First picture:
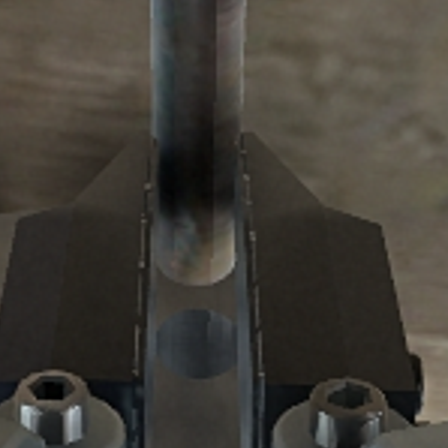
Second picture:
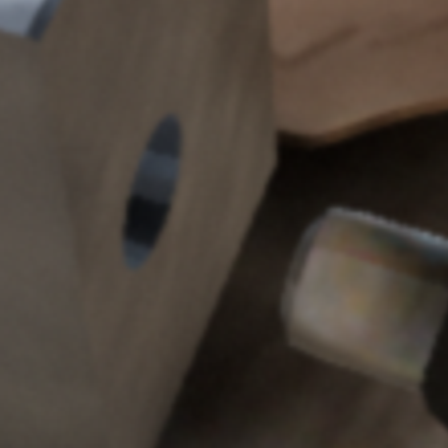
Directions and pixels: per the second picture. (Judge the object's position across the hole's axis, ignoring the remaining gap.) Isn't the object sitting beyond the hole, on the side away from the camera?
Yes
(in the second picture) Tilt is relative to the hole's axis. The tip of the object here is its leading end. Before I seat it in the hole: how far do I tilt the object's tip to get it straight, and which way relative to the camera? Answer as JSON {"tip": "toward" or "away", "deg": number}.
{"tip": "away", "deg": 3}
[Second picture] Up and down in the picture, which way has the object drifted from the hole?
Down
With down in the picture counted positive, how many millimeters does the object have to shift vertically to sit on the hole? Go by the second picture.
-2.3 mm
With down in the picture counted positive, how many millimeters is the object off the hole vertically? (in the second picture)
2.3 mm
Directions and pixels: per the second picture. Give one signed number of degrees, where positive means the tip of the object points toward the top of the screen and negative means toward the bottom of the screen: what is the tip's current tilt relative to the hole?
3
